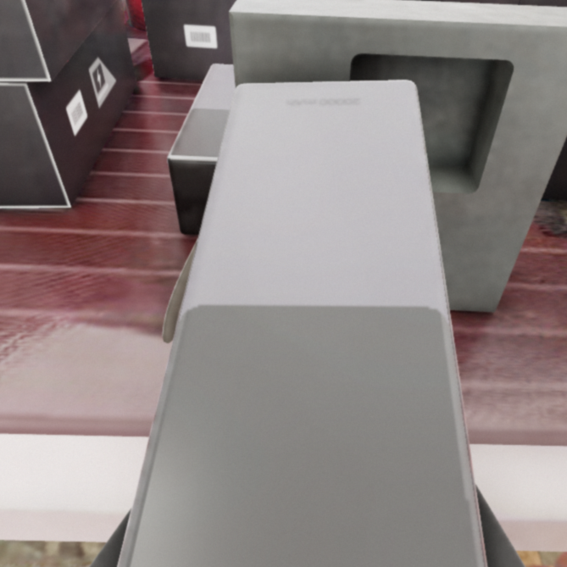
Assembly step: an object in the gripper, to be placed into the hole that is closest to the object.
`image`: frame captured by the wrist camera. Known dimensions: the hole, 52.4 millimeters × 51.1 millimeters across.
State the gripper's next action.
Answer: Tilt the object's tail end 12° toward the viewer, pivoting on its leading end. Turn it 4° clockwise, as seen from its tail end. Move the object 31.2 mm to the right and 8.8 mm away from the viewer. Then push it straight in.
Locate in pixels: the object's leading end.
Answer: (327, 146)
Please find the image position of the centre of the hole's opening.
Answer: (420, 130)
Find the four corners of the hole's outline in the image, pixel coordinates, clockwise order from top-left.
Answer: (351, 53), (516, 60), (476, 194), (341, 187)
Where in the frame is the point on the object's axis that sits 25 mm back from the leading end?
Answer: (325, 204)
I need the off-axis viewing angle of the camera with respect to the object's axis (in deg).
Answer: 41
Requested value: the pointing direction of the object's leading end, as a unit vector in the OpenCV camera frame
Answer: [0.04, -0.80, 0.60]
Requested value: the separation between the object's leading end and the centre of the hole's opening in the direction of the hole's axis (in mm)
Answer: 19.5
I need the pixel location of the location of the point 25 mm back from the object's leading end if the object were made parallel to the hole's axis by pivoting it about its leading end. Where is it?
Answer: (325, 190)
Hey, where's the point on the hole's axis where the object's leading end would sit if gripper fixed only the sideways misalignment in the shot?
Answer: (427, 158)
